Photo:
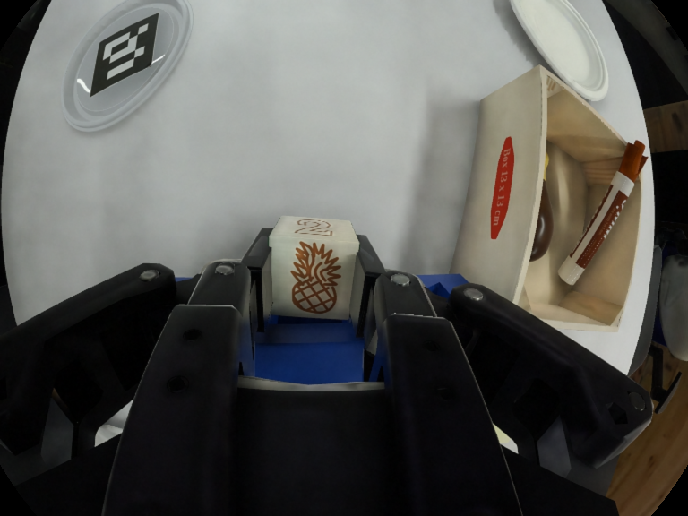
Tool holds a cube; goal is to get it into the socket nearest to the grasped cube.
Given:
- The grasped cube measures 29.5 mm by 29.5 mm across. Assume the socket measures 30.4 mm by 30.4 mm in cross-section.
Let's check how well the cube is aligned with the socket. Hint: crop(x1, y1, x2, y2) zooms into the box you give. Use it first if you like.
crop(220, 170, 380, 330)
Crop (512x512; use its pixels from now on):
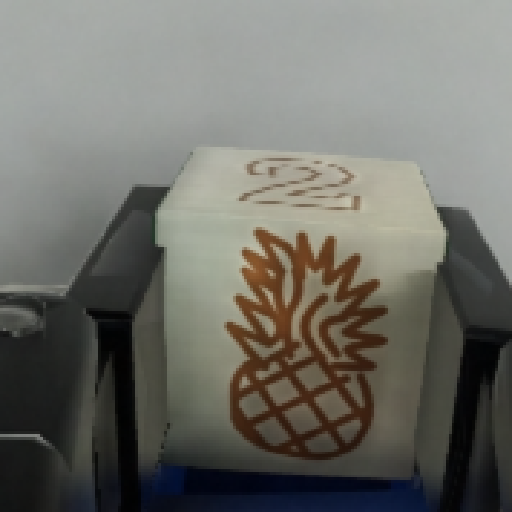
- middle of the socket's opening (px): [285, 421]
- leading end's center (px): [288, 410]
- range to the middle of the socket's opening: 11.3 cm
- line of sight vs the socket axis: 58 degrees
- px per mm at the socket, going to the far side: 4.2
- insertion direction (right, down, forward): [-0.04, 0.92, 0.39]
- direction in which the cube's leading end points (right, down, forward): [-0.11, 0.93, 0.36]
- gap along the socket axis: 1.7 mm
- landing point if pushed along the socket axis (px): [288, 421]
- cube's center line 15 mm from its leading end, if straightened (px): [287, 301]
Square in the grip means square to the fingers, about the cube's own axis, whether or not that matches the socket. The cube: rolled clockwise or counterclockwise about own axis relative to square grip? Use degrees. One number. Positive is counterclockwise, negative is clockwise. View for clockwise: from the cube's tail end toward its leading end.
-1
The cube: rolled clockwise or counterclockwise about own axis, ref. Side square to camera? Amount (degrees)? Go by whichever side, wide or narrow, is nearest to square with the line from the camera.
0 degrees
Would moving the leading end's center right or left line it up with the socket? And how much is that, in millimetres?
0.4 mm left
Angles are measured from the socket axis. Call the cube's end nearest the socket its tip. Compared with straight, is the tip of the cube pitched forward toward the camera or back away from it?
The tip is pitched forward toward the camera.
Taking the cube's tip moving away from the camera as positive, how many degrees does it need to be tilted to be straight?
2°
